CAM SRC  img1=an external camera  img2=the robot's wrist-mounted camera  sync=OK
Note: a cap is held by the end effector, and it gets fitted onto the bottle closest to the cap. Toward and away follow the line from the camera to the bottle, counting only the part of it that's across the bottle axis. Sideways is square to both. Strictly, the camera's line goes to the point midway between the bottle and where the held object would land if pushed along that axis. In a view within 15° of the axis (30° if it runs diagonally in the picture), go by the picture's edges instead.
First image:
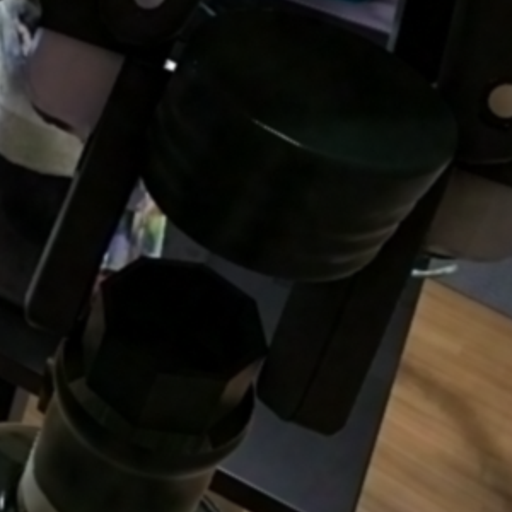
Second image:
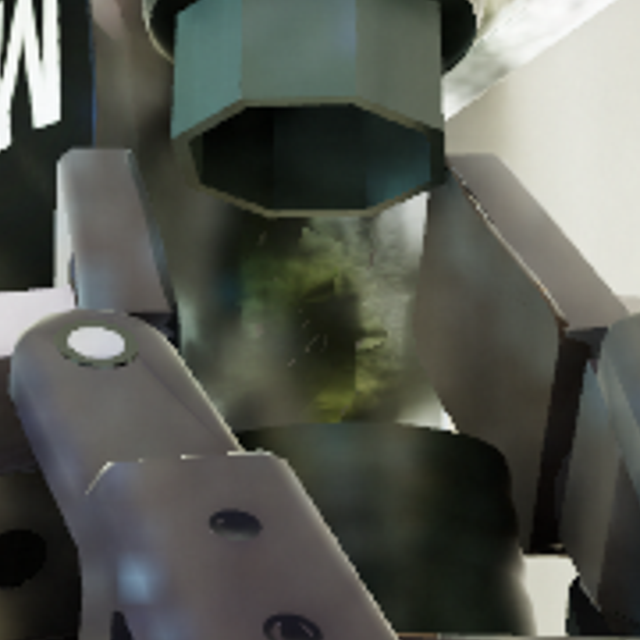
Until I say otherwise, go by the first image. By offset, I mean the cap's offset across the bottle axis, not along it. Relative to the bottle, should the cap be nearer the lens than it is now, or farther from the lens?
Farther
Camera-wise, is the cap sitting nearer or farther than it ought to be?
nearer
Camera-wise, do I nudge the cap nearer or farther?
farther
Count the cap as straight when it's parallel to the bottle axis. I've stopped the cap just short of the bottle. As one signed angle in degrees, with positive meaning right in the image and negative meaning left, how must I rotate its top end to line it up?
-6°
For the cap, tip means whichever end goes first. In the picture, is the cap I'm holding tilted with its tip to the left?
Yes
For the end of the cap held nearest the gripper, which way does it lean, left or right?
right
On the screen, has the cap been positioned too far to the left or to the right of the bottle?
It has been positioned too far to the right.
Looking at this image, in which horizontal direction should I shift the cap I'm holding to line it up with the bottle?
To the left.
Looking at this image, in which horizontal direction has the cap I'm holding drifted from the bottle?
To the right.
